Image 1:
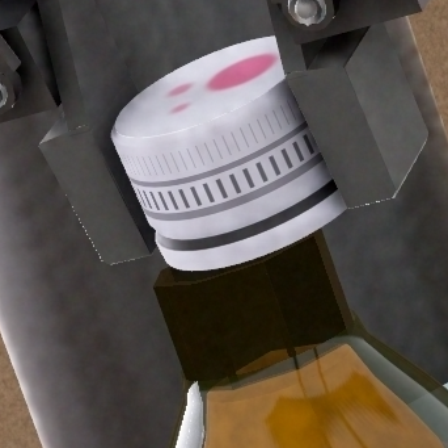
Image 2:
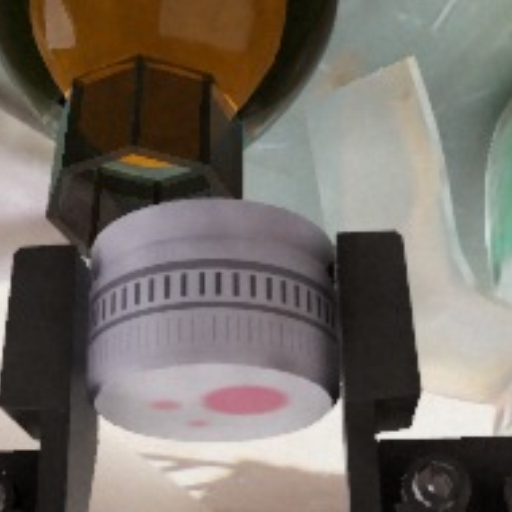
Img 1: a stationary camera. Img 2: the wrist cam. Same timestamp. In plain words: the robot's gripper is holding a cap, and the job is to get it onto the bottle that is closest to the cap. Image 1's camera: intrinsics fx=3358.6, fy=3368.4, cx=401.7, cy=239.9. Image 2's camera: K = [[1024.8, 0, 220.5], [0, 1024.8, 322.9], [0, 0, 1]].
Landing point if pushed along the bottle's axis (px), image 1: (280, 248)
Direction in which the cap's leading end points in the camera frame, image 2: [0.00, -0.91, 0.40]
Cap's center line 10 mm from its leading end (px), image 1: (237, 144)
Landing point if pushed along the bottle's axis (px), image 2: (213, 228)
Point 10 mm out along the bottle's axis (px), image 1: (210, 182)
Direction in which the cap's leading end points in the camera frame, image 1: [0.37, 0.86, 0.35]
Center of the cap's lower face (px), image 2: (213, 260)
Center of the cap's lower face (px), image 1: (267, 212)
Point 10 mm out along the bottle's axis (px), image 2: (139, 283)
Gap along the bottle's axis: 0.5 cm
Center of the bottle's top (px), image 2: (144, 215)
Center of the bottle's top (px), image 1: (236, 253)

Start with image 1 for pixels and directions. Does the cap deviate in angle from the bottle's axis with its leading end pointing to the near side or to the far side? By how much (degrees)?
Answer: 8.7° to the far side

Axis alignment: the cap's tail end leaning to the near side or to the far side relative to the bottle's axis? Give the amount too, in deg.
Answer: 8.7° to the near side

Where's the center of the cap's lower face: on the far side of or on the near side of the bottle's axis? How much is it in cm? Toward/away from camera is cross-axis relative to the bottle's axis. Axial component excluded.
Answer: 0.7 cm to the near side

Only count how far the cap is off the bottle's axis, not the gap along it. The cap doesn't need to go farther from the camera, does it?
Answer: Yes, it does.
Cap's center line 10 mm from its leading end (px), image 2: (213, 338)
